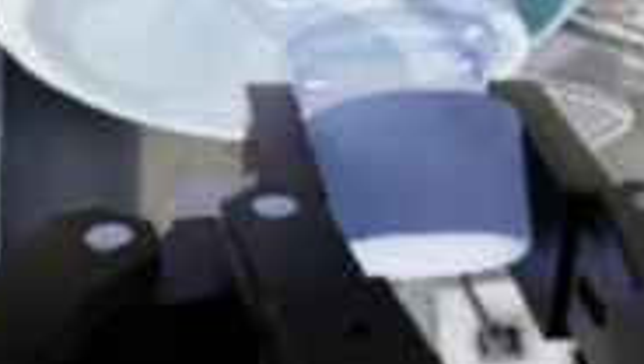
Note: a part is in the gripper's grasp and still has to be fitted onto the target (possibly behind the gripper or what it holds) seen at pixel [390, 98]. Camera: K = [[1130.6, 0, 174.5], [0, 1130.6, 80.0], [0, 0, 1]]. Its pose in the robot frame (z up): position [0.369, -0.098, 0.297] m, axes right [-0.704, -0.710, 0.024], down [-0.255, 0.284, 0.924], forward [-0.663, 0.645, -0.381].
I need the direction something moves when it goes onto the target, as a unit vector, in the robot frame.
[0.00, 0.00, -1.00]
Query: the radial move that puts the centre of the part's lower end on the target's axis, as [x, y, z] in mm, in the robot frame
[2.6, 0.4, 0.0]
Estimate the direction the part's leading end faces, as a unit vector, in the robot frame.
[0.01, -0.03, -1.00]
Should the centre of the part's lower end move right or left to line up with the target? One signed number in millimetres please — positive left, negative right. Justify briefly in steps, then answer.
Leading end at (406, 126), target at (390, 98)
Gap along the axis ≈ 3.6 mm
Pushed straight on, it lands at (403, 102)
Its miss has a component of 13.1 px right
Scale that way ≈ 7.31 px/mm
Offset = 13.1 / 7.31 = 1.8 mm
So: 1.8
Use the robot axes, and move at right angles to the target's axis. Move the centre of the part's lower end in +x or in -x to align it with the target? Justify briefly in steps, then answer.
Move right ≈ -1.8 mm, along [-0.54, -0.84, 0.00]
Move away from the camera ≈ -2.0 mm, along [-0.84, 0.54, 0.00]
x: -1.8 × -0.54 + -2.0 × -0.84 = 2.7 mm
So: +x
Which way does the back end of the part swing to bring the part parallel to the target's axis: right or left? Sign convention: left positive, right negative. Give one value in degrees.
-1
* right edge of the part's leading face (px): (519, 117)
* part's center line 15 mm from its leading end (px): (415, 232)
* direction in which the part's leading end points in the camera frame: [-0.01, -0.93, 0.35]
